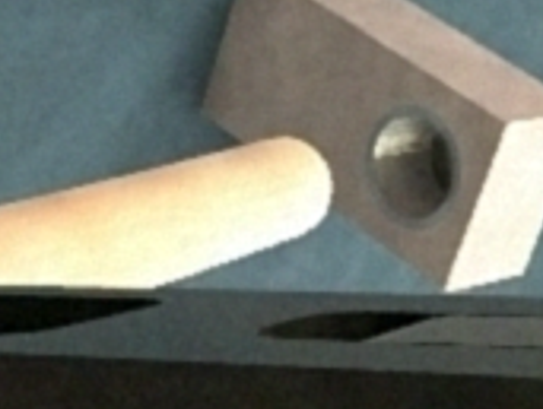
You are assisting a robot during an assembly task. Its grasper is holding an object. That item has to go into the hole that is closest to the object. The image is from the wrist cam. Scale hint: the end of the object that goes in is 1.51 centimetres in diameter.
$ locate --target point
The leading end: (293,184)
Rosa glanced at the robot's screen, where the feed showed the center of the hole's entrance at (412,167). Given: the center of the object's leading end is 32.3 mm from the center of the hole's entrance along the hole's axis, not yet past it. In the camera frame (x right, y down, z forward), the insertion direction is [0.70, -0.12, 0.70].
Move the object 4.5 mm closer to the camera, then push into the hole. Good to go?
No. That move goes the wrong way. Tilt the object's back end 3 degrees up in the image and 17 degrees farther from the camera, pivoting on its leading end. Shift the object 4.5 mm farther from the camera. Then guide it straight in.
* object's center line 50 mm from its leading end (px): (111,231)
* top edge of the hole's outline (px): (403,115)
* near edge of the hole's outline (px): (452,161)
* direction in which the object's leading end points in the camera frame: [0.47, -0.13, 0.87]
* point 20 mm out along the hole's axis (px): (328,181)
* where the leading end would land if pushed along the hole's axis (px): (432,161)
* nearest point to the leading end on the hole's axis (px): (272,190)
